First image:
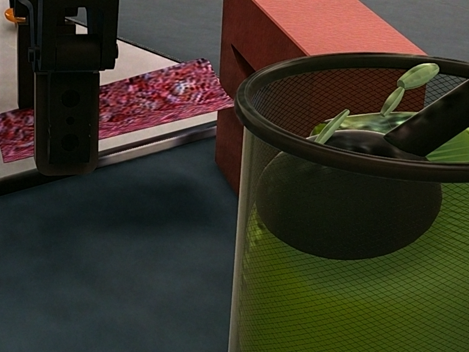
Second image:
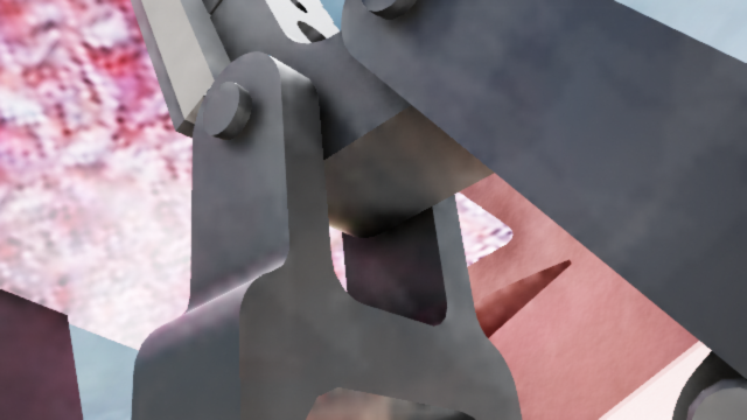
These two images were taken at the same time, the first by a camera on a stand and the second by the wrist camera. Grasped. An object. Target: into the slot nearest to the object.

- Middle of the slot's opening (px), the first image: (250, 76)
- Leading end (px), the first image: (224, 86)
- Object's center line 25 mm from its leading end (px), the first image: (162, 102)
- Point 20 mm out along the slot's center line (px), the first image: (199, 78)
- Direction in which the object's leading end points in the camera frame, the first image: [0.95, -0.26, 0.16]
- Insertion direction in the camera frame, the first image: [0.96, -0.05, 0.26]
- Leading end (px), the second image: (410, 321)
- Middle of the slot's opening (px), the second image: (451, 345)
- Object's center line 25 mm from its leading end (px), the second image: (308, 268)
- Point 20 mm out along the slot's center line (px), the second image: (383, 325)
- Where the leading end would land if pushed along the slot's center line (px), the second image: (442, 331)
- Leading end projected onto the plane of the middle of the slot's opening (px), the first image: (249, 85)
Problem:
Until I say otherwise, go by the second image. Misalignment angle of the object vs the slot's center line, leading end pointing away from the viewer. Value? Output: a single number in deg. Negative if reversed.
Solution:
-10
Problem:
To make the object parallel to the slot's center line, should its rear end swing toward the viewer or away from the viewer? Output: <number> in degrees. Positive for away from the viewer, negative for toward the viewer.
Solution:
-10
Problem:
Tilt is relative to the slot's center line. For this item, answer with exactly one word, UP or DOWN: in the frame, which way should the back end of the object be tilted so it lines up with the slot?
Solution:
DOWN
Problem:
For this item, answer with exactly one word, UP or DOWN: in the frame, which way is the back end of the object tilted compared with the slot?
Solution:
UP
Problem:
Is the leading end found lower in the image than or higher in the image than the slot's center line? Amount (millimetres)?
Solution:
2.1 mm higher
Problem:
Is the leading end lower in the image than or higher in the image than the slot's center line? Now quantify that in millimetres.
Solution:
2.1 mm higher
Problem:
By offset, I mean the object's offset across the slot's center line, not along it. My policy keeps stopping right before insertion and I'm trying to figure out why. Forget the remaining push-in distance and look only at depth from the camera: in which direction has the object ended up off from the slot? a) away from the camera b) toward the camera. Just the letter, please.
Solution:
a
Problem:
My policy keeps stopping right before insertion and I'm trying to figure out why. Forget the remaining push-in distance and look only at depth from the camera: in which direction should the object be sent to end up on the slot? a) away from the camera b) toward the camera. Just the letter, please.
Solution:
b
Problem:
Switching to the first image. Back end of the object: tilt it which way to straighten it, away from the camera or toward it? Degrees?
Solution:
Toward the camera, 5°
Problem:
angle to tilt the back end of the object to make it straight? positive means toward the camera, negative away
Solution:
+5°
